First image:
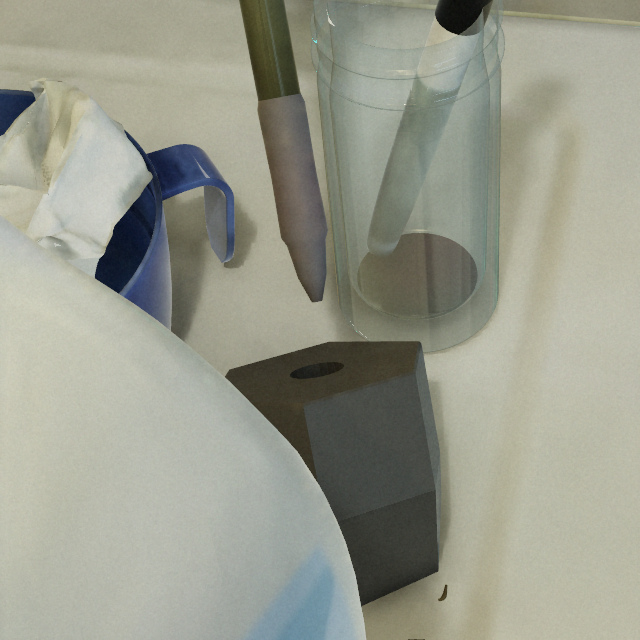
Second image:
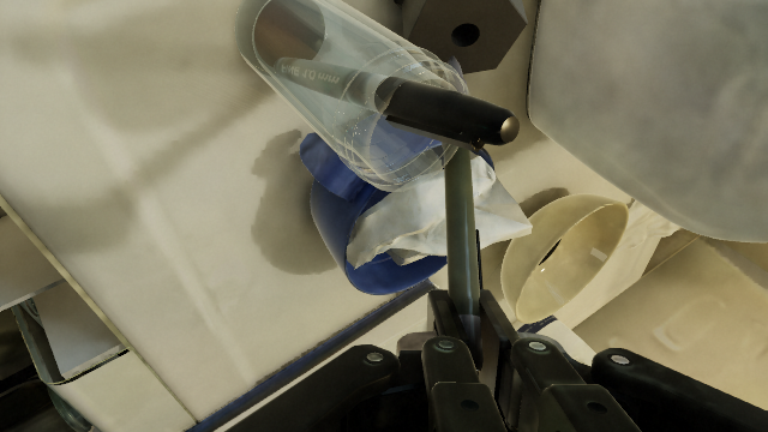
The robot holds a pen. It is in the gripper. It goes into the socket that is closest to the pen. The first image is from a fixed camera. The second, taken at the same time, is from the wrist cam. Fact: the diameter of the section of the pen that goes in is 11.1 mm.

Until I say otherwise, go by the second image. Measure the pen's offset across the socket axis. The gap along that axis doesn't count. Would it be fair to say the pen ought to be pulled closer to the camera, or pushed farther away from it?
pushed

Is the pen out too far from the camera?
No

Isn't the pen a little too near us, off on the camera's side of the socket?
Yes

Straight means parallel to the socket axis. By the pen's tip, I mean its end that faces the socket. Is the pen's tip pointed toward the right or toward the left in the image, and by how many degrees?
Toward the right, 4°

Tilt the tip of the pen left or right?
Left

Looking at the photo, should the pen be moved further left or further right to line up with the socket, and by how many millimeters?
Further right, 7.1 mm

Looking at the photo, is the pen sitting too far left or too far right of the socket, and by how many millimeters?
Too far left, 7.1 mm

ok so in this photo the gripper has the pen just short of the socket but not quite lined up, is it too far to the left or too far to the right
too far to the left
